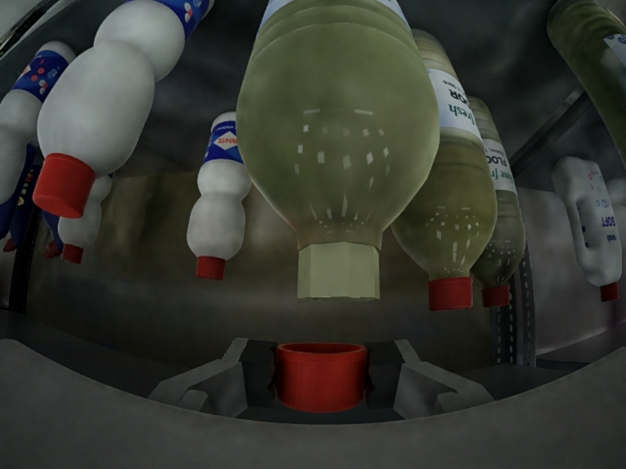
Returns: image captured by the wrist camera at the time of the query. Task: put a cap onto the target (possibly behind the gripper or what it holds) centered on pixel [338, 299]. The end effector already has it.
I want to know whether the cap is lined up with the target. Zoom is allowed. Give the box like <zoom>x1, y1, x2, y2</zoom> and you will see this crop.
<zoom>250, 260, 440, 450</zoom>
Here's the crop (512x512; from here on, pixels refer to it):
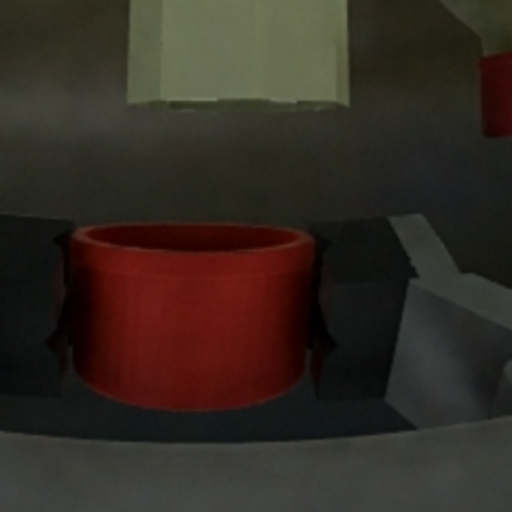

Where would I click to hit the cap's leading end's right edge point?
x=315, y=235

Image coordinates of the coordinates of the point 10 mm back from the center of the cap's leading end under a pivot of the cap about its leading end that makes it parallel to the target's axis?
x=190, y=311

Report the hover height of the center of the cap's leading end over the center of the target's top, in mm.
16

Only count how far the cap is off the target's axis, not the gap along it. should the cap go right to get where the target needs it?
yes

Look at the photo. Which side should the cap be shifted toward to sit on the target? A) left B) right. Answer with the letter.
B

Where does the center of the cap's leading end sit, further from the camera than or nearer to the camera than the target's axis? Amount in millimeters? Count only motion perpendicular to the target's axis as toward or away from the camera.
Can't tell exactly from this view: somewhere between 3 mm further and 18 mm further. A closer look or another angle would help.

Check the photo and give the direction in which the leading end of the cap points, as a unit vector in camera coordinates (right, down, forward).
[0.02, -0.96, 0.29]

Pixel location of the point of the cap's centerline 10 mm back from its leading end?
x=190, y=311

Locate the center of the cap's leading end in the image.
x=192, y=235

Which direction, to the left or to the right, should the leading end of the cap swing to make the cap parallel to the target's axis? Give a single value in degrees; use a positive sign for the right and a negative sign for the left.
0.4

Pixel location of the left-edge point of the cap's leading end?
x=69, y=230

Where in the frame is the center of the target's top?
x=238, y=107

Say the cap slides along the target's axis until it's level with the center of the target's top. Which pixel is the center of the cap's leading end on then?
x=195, y=111

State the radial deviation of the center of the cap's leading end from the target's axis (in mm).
11
